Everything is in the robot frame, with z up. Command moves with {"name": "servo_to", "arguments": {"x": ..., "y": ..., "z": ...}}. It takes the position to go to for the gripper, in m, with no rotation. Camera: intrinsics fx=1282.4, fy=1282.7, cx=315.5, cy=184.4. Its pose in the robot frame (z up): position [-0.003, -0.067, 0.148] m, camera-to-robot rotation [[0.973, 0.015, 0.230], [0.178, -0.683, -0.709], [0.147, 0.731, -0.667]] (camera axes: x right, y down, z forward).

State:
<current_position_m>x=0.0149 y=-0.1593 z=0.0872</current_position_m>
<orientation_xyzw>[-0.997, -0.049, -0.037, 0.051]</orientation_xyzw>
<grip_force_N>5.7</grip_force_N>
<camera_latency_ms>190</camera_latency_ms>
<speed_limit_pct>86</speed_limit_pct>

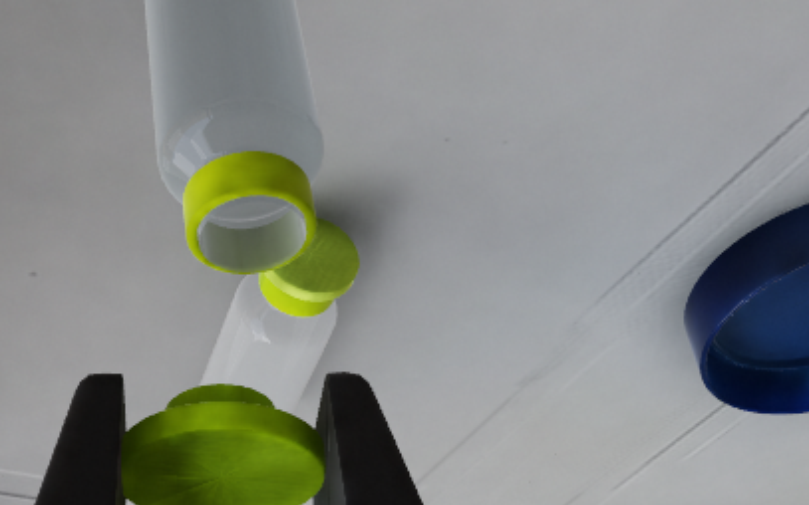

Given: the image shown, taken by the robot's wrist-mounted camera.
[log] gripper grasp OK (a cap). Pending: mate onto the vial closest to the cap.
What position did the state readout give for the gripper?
x=0.0149 y=-0.1593 z=0.0872

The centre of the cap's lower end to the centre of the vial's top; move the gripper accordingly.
{"name": "servo_to", "arguments": {"x": 0.0224, "y": -0.1691, "z": 0.0587}}
